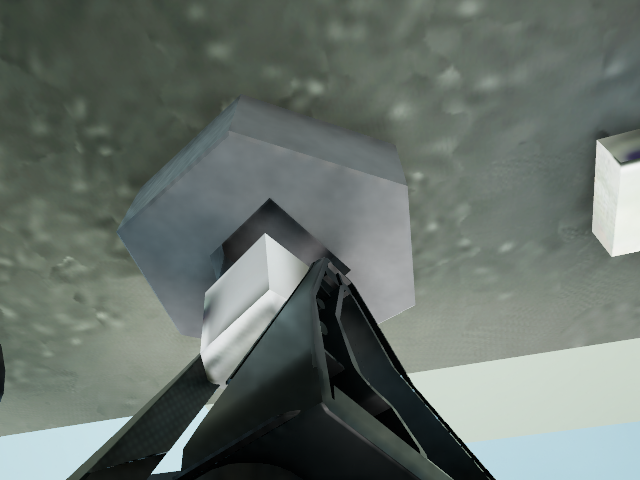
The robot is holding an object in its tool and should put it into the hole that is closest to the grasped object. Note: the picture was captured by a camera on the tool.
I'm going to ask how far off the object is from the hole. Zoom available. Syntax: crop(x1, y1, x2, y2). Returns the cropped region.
crop(130, 120, 390, 380)
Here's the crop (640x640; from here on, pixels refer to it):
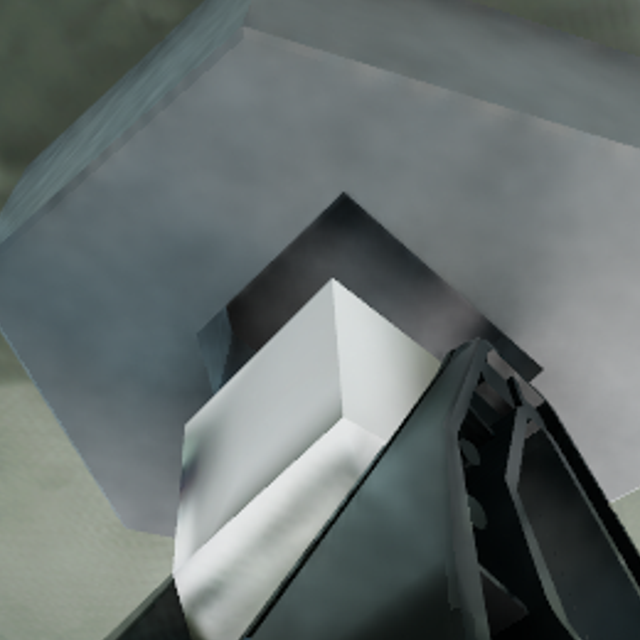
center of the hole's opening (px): (362, 375)
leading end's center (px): (351, 451)
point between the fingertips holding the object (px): (379, 467)
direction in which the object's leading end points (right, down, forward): [-0.15, -0.62, 0.77]
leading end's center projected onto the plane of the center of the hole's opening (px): (359, 375)

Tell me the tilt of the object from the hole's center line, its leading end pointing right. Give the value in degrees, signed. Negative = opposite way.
-8

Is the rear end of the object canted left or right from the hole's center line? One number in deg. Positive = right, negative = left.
8

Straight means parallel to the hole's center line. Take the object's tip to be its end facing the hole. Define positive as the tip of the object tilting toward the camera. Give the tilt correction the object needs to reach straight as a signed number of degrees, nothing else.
2
